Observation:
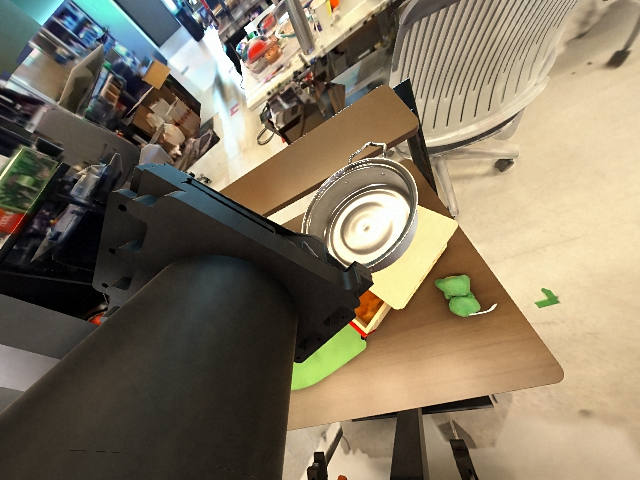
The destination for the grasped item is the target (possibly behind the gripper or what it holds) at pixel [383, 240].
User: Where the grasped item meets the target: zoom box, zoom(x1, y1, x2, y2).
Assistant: zoom(240, 130, 540, 430)
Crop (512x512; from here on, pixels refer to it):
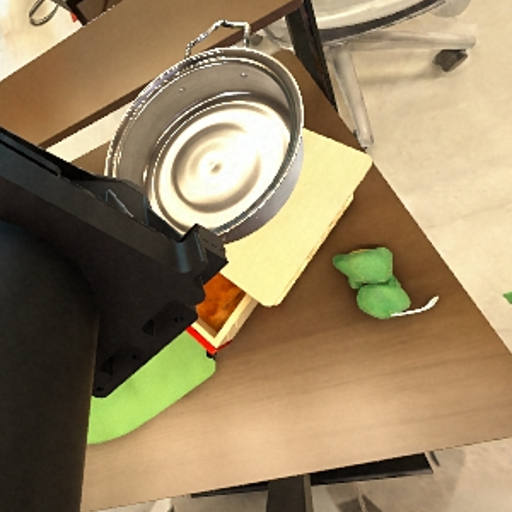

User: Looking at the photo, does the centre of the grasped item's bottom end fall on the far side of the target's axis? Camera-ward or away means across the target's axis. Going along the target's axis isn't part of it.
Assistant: no

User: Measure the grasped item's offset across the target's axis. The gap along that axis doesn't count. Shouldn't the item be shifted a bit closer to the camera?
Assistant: No

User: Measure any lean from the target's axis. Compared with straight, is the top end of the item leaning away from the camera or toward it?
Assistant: Away

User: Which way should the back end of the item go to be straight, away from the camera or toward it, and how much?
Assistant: Toward the camera, 10 degrees.

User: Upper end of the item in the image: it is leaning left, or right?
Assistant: left

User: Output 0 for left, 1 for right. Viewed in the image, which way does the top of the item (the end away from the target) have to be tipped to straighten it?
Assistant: 1
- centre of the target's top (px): [244, 188]
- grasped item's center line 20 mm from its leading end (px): [195, 149]
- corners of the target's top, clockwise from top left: [224, 94], [377, 157], [270, 310], [140, 212]
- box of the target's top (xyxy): [140, 94, 377, 310]
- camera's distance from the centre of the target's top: 31.4 cm
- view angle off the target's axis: 19 deg
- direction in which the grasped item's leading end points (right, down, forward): [0.61, 0.37, 0.71]
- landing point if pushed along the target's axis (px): [245, 223]
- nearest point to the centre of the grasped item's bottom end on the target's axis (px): [213, 110]
